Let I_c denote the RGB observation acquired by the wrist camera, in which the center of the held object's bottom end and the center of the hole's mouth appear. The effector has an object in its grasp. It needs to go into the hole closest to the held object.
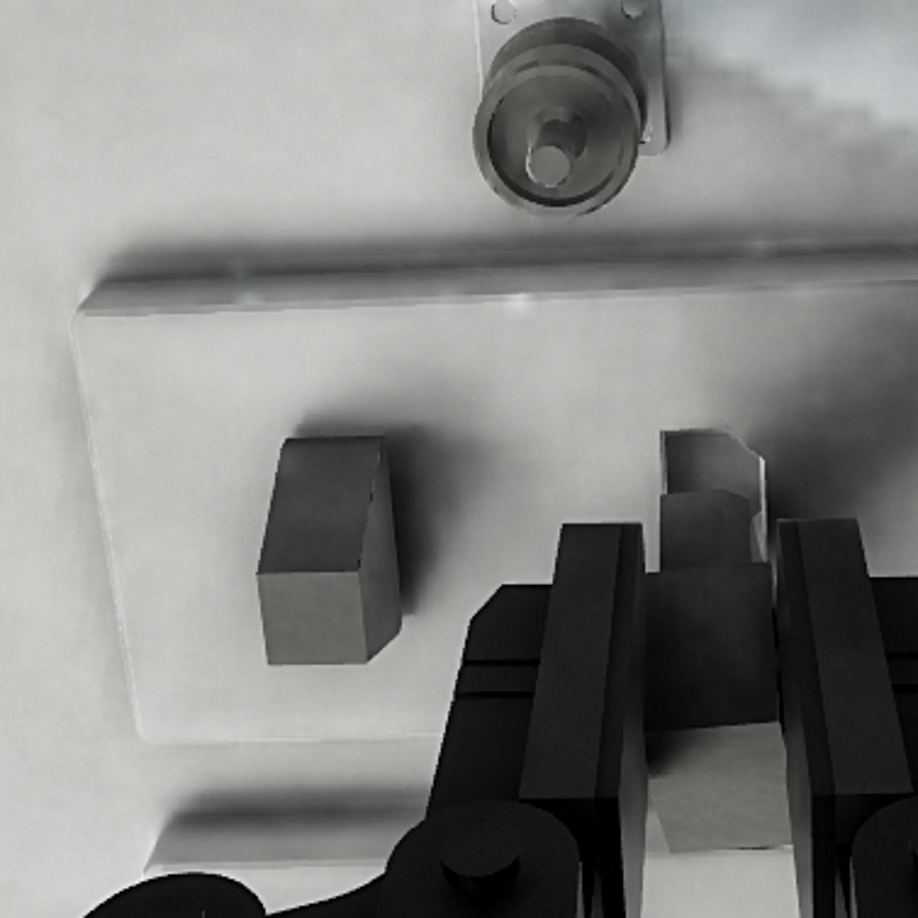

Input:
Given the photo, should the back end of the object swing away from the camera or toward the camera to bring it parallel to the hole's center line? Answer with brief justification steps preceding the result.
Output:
If it were straight, the object would be seen about 30° from end-on
It's seen about 54° from end-on
Its back end leans 54 - 30 = 24° away from the camera, so its leading end points toward the camera
Final answer: toward
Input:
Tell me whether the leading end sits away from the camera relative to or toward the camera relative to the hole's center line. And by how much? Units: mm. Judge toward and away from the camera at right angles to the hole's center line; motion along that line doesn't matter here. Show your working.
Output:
Leading end at [715, 542], hole at [714, 513]
Gap along the axis ≈ 6.2 mm
Pushed straight in, it lands at [714, 511]
Its miss has a component of 2.3 px toward the camera
Scale that way ≈ 8.9 px/mm
Offset = 2.3 / 8.9 = 0.3 mm
Final answer: 0.3 mm toward
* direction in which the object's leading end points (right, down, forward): [0.01, -0.68, 0.73]
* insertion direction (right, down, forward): [0.02, -0.31, 0.95]
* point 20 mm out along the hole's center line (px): [718, 623]
